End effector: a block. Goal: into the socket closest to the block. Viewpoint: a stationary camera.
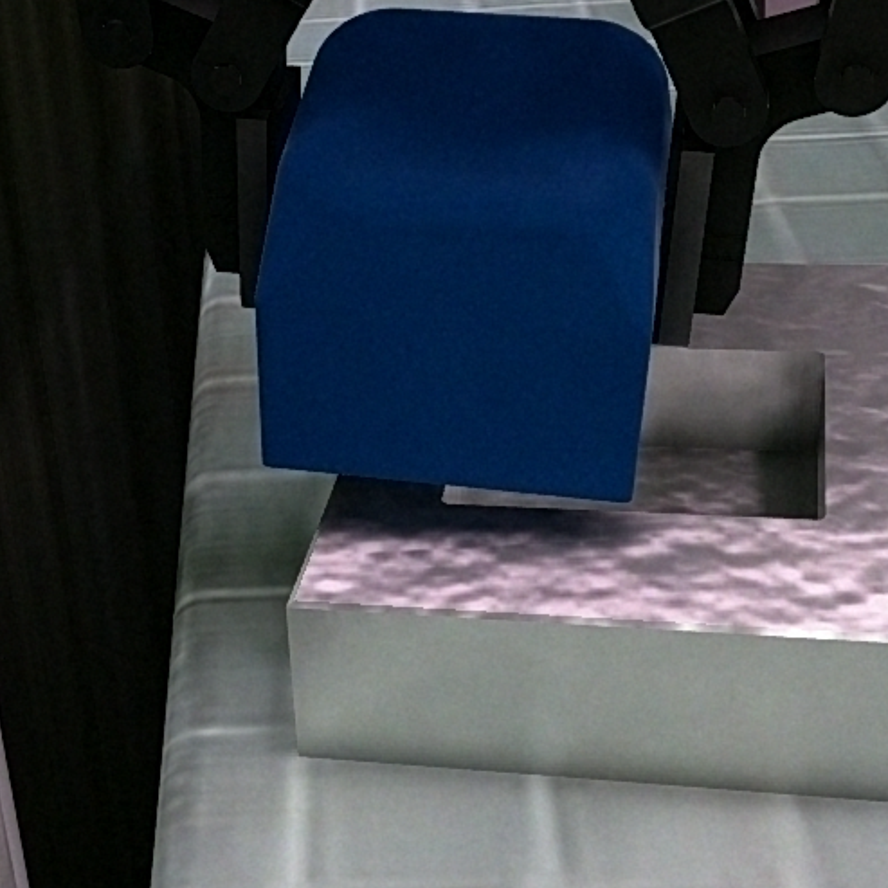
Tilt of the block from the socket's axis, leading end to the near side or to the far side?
Far side

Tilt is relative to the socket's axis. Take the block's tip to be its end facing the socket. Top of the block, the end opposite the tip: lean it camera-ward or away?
Away

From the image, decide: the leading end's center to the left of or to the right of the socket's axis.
Left

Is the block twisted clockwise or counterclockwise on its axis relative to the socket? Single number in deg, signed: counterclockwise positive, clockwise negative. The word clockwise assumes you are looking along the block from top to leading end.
1.0

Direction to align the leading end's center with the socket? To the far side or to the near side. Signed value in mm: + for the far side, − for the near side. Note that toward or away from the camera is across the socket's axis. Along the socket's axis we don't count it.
11.3

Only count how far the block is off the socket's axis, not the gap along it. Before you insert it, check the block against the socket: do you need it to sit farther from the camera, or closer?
Farther

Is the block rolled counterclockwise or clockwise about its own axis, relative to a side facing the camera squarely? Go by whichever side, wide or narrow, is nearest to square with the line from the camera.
Clockwise

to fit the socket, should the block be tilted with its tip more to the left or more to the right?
right

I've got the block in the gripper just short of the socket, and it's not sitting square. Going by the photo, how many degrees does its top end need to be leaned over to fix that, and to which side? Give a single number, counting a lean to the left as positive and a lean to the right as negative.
3.7°
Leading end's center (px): [465, 370]
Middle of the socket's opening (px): [641, 424]
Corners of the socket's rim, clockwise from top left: [488, 344], [824, 352], [825, 520], [440, 503]
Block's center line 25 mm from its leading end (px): [470, 256]
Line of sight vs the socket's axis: 62.4 deg
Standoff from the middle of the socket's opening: 17.4 mm
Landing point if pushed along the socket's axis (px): [468, 454]
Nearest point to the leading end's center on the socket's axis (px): [643, 339]
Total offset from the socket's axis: 33.8 mm
